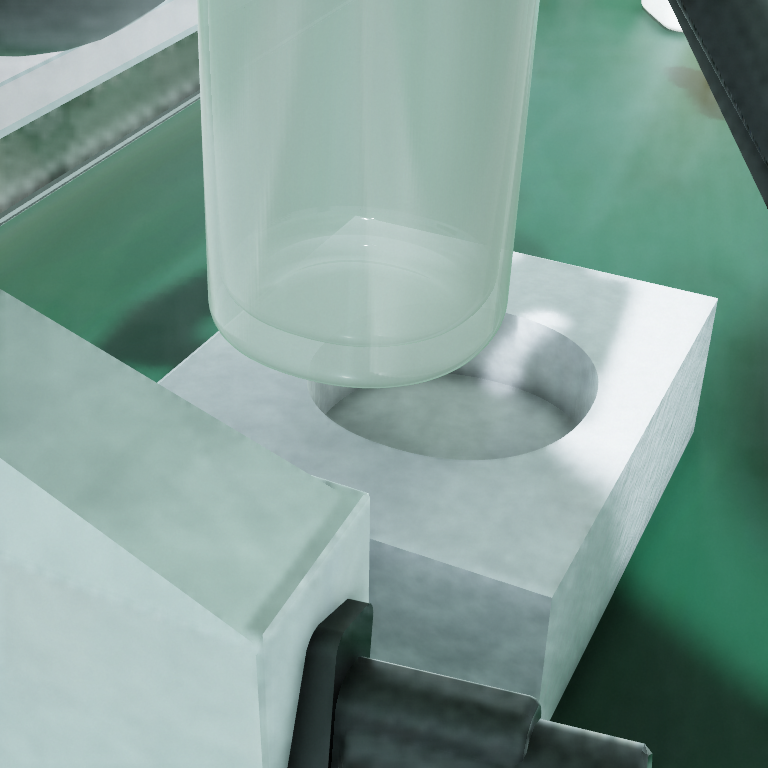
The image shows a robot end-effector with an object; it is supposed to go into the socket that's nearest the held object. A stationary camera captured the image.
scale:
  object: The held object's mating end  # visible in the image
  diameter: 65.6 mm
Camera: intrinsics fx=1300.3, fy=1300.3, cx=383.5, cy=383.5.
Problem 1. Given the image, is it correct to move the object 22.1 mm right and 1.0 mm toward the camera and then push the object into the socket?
Yes. It's already straight, so go ahead.
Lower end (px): [358, 313]
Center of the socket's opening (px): [452, 374]
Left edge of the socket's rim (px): [306, 369]
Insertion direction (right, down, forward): [-0.02, 0.84, 0.54]
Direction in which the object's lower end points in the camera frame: [-0.04, 0.84, 0.55]
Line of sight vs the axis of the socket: 58°
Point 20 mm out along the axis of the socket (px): [457, 298]
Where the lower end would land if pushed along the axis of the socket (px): [357, 368]
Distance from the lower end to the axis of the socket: 22.2 mm
